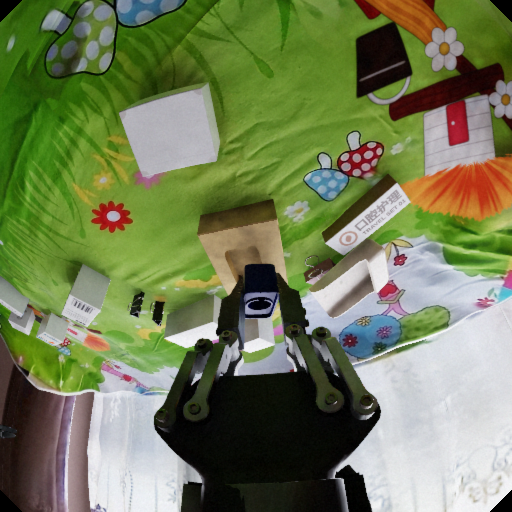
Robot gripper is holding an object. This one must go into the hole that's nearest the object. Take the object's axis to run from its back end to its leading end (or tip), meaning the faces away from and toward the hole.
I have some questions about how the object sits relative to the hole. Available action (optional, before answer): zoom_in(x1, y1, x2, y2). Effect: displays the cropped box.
zoom_in(200, 220, 300, 320)
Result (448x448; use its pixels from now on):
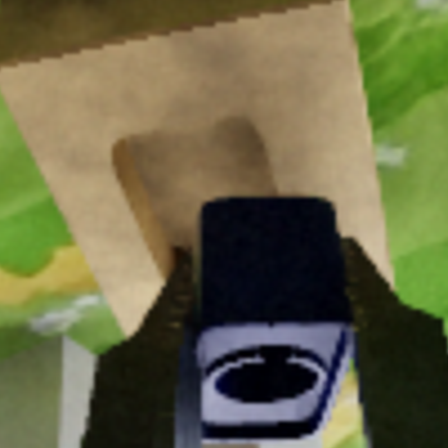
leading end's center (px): (257, 263)
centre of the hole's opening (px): (209, 217)
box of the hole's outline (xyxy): [100, 111, 302, 303]
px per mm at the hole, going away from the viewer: 3.5
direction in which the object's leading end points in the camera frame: [-0.06, -0.80, 0.59]
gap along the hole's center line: 12 mm
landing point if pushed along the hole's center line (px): (252, 213)
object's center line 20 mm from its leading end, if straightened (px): (265, 358)
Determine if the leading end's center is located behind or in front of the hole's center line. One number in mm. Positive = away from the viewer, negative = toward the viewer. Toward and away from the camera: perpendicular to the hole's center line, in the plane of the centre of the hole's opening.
0
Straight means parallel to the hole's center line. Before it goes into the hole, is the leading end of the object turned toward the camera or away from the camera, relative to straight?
toward
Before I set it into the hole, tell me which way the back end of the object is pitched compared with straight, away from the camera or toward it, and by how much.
Away from the camera by 6°
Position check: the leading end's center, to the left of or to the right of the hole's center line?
right
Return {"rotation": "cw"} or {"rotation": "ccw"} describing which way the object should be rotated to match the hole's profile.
{"rotation": "ccw"}
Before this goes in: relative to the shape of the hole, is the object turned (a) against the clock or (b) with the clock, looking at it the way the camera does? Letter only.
b
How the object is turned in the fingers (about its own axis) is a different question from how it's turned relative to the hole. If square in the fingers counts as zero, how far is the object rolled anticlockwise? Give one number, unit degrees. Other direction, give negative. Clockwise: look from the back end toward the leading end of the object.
-11
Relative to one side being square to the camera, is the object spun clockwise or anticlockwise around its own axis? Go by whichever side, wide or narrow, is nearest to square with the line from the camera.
clockwise
